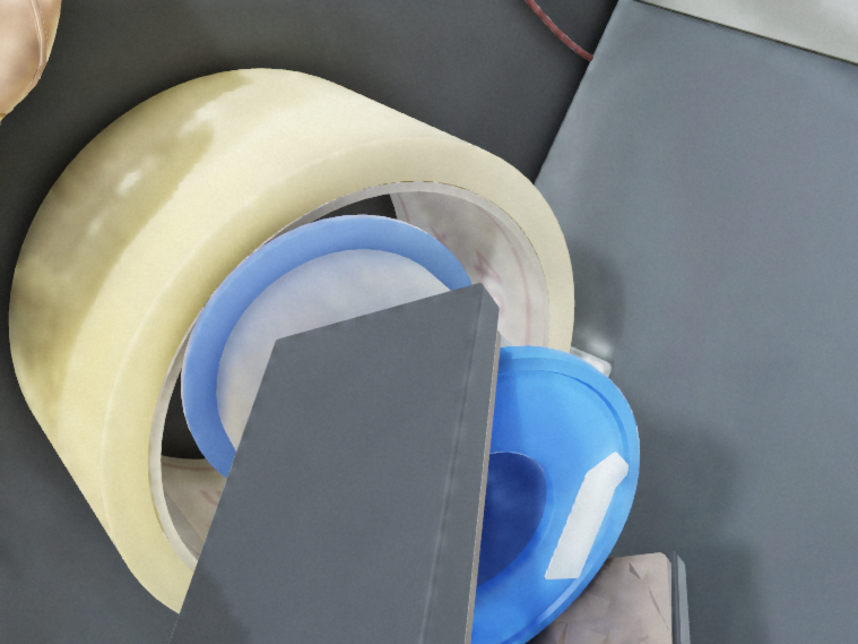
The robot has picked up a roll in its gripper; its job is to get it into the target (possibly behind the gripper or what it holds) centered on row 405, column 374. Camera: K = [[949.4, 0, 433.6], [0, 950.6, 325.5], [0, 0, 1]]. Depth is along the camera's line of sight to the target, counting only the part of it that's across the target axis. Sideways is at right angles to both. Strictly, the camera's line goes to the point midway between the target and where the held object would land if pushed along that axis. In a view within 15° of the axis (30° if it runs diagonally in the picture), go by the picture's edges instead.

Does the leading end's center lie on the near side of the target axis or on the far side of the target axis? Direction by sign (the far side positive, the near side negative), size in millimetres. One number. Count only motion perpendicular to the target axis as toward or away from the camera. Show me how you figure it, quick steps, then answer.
Leading end at [337, 362], target at [374, 405]
Gap along the axis ≈ 7.5 mm
Pushed straight in, it lands at [314, 341]
Its miss has a component of 87.4 px to the near side
Scale that way ≈ 4.28 px/mm
Offset = 87.4 / 4.28 = 20.4 mm
Answer: -20.4
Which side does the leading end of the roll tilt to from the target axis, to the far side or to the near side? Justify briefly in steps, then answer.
If it were straight, the roll would be seen about 42° from end-on
It's seen about 37° from end-on
Its rear end leans 42 - 37 = 5° to the near side, so its leading end points to the far side
Answer: Far side
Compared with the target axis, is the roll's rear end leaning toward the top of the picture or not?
No
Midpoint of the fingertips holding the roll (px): [503, 472]
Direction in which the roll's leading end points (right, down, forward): [-0.46, -0.44, 0.77]
